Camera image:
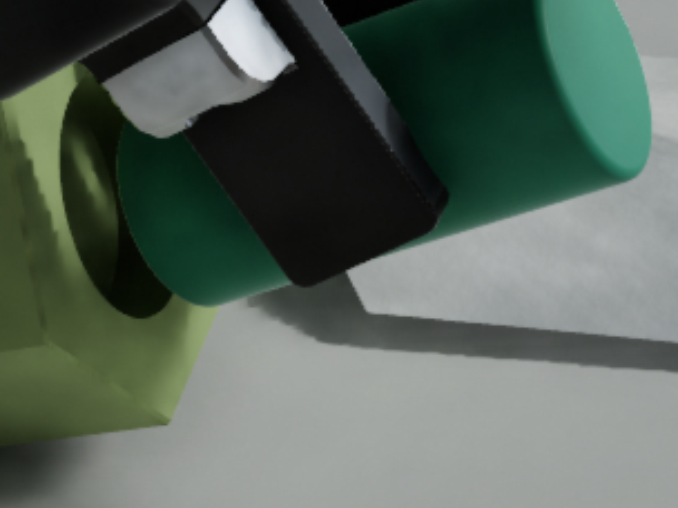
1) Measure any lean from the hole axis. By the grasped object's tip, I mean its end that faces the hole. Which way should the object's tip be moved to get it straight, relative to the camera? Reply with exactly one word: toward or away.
toward

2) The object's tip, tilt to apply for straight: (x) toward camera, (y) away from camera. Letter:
x

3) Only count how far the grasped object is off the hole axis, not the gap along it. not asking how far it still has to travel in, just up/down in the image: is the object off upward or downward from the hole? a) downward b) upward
a

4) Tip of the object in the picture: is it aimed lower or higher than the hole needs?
lower

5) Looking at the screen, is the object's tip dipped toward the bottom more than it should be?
Yes

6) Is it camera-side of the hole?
No.
